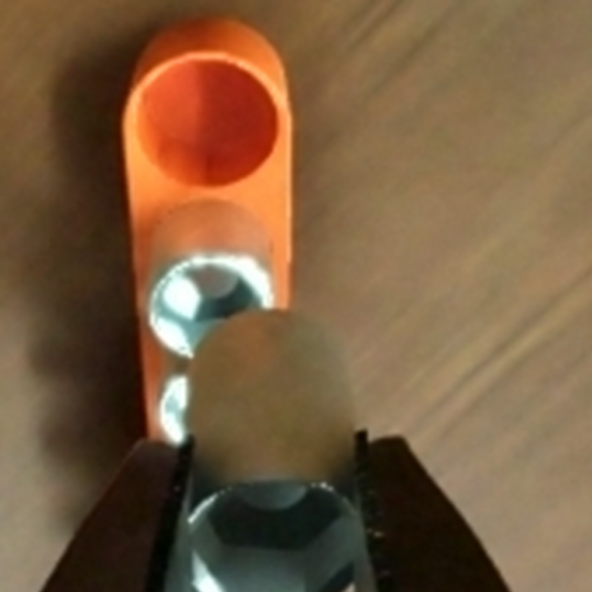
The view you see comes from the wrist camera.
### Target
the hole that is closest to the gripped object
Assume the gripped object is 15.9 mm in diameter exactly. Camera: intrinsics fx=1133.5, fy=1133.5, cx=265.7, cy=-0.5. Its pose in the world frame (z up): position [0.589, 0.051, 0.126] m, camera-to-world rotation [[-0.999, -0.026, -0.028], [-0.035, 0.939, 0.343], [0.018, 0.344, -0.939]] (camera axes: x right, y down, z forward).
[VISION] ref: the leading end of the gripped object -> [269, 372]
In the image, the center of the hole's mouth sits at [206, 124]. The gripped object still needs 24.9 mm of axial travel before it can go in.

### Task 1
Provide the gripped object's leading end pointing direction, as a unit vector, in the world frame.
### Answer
[0.00, -0.03, -1.00]
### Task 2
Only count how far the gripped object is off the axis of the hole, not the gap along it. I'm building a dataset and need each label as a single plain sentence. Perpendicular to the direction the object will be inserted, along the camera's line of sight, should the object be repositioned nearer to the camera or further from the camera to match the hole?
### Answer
It should be repositioned nearer to the camera.
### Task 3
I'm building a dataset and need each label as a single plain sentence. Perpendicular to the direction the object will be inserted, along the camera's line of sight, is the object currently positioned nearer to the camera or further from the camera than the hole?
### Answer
It is positioned further from the camera.
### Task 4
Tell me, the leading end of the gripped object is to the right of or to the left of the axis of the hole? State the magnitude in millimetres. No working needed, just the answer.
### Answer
7 mm right
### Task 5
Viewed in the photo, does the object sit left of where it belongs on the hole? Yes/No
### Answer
No
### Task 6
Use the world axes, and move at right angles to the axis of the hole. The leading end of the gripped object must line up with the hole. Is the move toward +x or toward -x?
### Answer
+x
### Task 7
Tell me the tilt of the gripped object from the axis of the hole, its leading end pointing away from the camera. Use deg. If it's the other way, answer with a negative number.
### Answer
-2
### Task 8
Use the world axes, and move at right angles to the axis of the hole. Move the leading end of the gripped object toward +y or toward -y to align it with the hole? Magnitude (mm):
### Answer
14 mm -y
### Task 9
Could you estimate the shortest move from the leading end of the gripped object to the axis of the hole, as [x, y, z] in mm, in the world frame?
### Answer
[7.0, -13.8, 0.0]
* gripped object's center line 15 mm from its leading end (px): [274, 494]
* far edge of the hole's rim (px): [206, 188]
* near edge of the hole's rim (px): [206, 58]
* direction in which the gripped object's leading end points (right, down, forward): [-0.02, -0.37, 0.93]
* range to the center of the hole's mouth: 12.8 cm
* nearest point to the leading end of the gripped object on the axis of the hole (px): [197, 246]
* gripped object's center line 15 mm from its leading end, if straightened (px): [273, 490]
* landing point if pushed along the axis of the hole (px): [265, 233]
